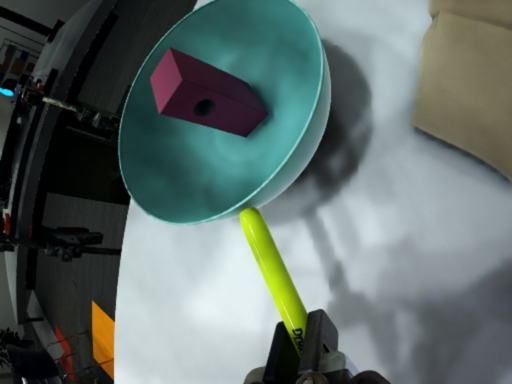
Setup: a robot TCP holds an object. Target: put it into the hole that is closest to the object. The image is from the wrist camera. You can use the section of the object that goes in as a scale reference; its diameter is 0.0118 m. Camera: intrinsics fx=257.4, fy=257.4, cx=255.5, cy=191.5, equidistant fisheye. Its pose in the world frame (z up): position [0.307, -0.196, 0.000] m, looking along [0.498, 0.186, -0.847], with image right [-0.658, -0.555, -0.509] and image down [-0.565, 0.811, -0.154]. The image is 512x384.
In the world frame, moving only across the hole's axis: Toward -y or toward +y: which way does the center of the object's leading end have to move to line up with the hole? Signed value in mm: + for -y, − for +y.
1

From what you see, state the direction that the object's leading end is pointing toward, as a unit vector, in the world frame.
[0.89, -0.44, 0.12]

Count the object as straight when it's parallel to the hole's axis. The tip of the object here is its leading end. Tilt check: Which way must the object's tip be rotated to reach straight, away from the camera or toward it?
The tip must be rotated 7.7° away from the camera.

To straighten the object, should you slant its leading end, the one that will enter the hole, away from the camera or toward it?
away

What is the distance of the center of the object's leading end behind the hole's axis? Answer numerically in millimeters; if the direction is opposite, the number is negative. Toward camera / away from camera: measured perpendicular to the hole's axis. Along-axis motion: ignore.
-1

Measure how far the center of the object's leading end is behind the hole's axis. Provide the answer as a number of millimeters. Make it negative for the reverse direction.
-1

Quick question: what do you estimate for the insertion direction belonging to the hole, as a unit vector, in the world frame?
[0.93, -0.37, 0.00]

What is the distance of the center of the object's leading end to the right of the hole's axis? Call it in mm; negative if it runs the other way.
-2

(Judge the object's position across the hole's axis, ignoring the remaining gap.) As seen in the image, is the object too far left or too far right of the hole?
Too far left

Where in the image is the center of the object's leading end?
[247, 209]

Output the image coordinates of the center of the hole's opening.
[204, 107]

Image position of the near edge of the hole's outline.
[201, 101]

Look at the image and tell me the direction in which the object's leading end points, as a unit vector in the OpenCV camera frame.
[-0.40, -0.87, 0.27]

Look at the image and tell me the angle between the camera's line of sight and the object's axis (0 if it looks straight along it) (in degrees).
77.4

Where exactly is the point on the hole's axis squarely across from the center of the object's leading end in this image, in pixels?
[250, 208]

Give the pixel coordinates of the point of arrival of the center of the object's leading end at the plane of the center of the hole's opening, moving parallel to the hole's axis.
[201, 108]
